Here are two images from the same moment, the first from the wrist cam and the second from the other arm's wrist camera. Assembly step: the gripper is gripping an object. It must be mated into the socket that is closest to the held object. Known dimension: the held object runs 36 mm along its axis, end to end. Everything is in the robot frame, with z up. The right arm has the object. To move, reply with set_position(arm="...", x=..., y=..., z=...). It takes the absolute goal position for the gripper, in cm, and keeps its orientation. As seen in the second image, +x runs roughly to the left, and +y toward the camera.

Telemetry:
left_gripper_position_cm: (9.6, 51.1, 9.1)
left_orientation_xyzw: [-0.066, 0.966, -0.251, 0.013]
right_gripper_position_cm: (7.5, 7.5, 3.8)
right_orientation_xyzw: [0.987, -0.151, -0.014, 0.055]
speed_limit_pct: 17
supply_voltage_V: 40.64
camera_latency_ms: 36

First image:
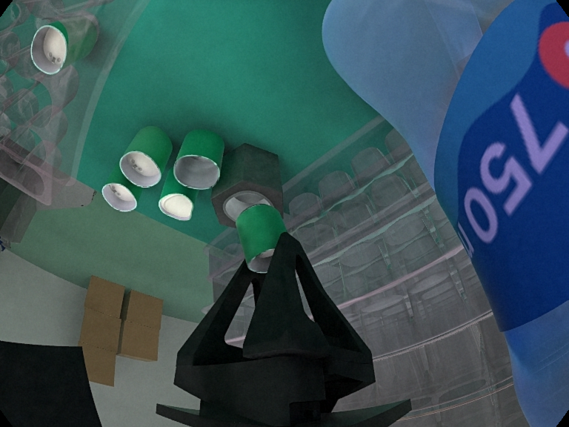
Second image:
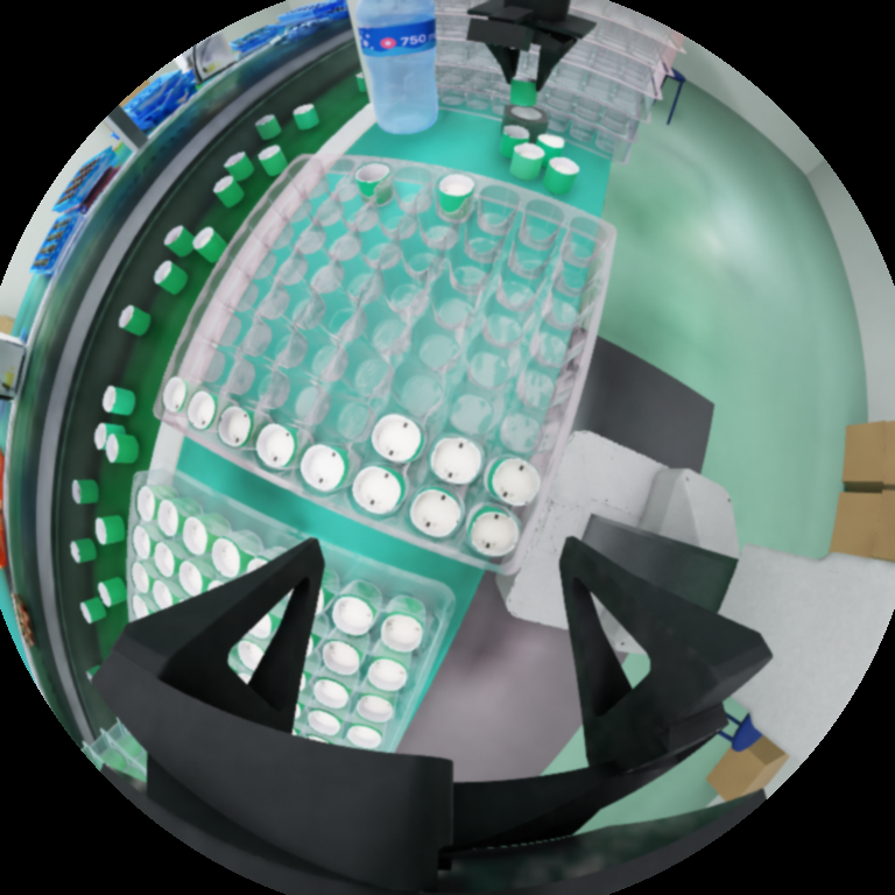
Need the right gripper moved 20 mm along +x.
set_position(arm="right", x=9.5, y=7.5, z=3.8)
